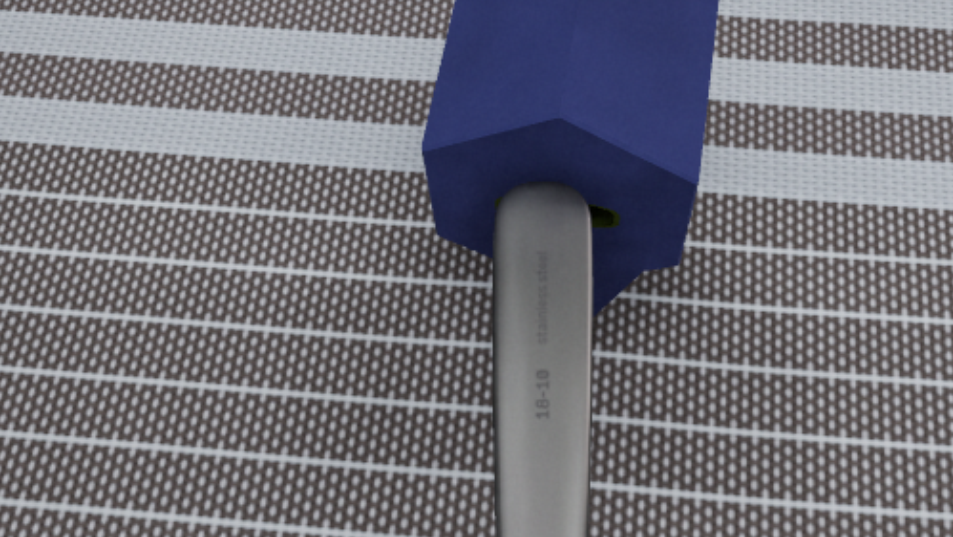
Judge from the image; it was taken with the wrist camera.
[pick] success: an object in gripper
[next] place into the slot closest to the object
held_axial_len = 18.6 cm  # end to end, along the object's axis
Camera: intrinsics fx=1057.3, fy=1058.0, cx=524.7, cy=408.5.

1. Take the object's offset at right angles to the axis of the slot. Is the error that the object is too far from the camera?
No
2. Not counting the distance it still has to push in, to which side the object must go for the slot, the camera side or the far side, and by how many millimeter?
To the far side, 6.9 mm.
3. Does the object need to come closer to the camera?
No.
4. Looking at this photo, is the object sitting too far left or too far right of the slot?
It's sitting too far left.
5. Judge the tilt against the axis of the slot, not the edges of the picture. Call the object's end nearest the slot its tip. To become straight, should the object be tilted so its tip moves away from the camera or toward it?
It should be tilted so its tip moves toward the camera.
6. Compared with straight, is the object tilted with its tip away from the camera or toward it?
It's tilted with its tip away from the camera.
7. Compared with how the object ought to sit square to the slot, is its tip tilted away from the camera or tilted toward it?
Away from the camera
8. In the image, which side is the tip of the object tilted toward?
Left
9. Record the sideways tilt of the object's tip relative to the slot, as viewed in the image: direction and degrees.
Left, 8°
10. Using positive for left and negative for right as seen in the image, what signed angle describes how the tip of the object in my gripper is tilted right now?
8°
